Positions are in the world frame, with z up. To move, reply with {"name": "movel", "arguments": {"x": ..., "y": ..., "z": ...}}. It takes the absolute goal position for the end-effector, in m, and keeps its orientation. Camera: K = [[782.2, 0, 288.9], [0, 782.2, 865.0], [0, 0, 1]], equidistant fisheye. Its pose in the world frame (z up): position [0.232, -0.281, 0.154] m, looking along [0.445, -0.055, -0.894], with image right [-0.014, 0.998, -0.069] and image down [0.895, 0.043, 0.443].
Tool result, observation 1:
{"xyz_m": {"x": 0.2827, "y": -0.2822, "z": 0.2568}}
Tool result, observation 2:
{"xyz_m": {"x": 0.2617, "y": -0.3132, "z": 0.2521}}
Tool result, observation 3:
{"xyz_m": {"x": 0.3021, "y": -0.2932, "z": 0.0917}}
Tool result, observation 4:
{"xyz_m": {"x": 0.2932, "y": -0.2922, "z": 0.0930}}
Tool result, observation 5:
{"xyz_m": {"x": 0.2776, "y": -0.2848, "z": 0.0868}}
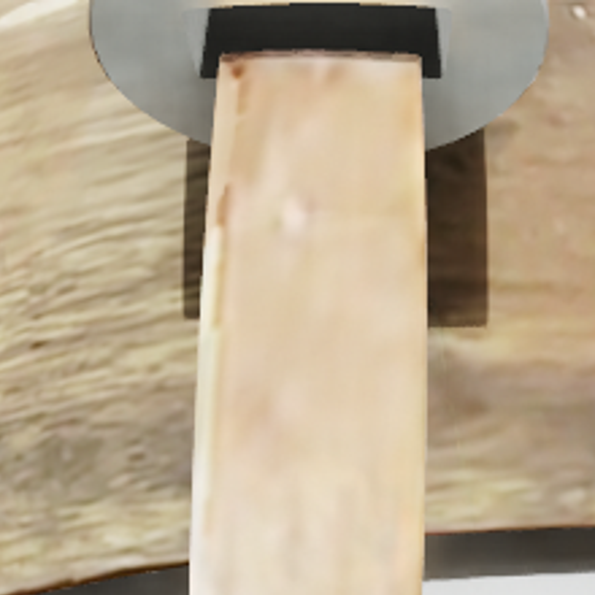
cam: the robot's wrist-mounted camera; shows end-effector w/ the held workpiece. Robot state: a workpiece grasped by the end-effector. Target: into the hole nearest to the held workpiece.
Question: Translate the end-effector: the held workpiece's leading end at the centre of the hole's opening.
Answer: {"name": "movel", "arguments": {"x": 0.2762, "y": -0.2849, "z": 0.0901}}
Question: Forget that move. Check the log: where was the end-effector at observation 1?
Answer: {"x": 0.2827, "y": -0.2822, "z": 0.2568}
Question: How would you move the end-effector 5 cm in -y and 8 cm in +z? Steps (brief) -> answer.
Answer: Now at {"x": 0.2776, "y": -0.2848, "z": 0.0868}
Move by {"x": 0.0000, "y": -0.0500, "z": 0.0800}
x: 0.2776 + 0.0000 = 0.2776
y: -0.2848 - 0.0500 = -0.3348
z: 0.0868 + 0.0800 = 0.1668
So: {"name": "movel", "arguments": {"x": 0.2776, "y": -0.3348, "z": 0.1668}}
